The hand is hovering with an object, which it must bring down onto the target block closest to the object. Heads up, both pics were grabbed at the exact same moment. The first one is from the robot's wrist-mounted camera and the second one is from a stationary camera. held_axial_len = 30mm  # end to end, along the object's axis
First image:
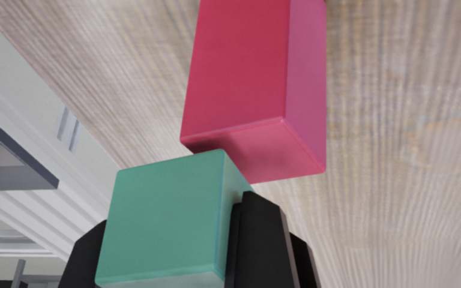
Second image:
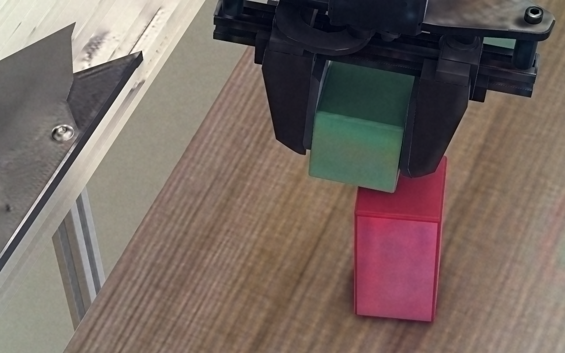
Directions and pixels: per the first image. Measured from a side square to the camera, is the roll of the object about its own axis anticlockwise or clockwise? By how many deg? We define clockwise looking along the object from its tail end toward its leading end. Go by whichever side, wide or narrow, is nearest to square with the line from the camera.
29.7° anticlockwise

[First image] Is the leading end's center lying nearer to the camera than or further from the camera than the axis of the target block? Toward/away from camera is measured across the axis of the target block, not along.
further

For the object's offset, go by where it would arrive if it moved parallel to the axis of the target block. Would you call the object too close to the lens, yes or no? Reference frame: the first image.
No

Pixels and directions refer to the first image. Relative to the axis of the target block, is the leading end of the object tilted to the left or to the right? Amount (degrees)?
1.5° left

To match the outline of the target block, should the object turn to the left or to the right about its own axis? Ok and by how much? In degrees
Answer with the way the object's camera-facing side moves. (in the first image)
4.8° left

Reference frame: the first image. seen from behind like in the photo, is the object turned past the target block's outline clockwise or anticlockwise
clockwise

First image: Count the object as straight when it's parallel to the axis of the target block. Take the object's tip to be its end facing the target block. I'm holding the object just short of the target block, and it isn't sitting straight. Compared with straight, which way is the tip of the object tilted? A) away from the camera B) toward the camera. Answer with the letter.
A

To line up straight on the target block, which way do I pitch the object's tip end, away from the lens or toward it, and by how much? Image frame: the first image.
Toward the lens, 6.8°
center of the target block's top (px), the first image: [254, 158]
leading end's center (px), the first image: [194, 188]
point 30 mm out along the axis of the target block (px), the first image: [246, 273]
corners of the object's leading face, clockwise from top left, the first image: [115, 168], [223, 145], [267, 205], [172, 221]
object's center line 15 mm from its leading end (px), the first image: [189, 241]
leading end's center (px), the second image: [358, 155]
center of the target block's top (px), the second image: [401, 182]
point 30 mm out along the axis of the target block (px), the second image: [403, 124]
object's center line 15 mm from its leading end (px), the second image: [363, 123]
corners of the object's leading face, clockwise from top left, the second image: [324, 117], [408, 134], [394, 195], [307, 177]
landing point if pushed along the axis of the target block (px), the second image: [358, 170]
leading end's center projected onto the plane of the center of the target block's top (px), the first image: [198, 161]

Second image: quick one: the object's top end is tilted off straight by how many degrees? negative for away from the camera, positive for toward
-4.6°

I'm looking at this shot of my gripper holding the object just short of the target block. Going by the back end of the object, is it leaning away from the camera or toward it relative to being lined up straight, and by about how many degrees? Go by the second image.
Away from the camera, 4.6°
